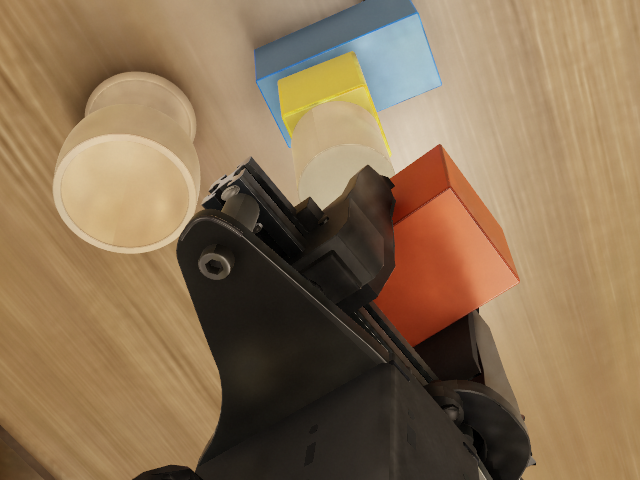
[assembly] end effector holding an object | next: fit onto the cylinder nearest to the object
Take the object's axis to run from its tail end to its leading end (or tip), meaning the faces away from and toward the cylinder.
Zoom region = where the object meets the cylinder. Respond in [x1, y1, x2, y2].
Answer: [260, 60, 610, 410]
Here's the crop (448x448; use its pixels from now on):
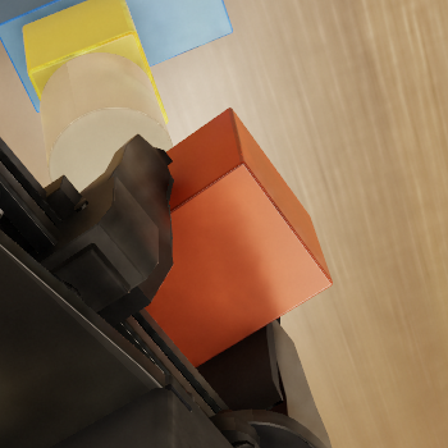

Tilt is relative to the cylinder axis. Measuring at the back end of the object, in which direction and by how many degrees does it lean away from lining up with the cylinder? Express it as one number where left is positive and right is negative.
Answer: +6°

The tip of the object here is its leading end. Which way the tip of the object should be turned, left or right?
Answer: It should be turned to the left.

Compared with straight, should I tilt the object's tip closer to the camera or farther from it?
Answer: Closer to the camera.

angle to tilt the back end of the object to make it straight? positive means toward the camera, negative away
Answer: -12°

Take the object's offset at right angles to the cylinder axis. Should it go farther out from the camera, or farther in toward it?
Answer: Farther in toward the camera, 3 mm.

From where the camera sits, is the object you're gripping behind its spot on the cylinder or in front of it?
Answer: Behind
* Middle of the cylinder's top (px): (111,164)
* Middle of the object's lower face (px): (150,243)
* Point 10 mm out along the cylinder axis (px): (117,187)
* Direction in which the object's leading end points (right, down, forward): [0.06, -0.42, 0.90]
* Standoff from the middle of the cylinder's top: 30 mm
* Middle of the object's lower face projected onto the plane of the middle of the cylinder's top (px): (131,170)
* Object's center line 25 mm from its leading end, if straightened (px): (171,319)
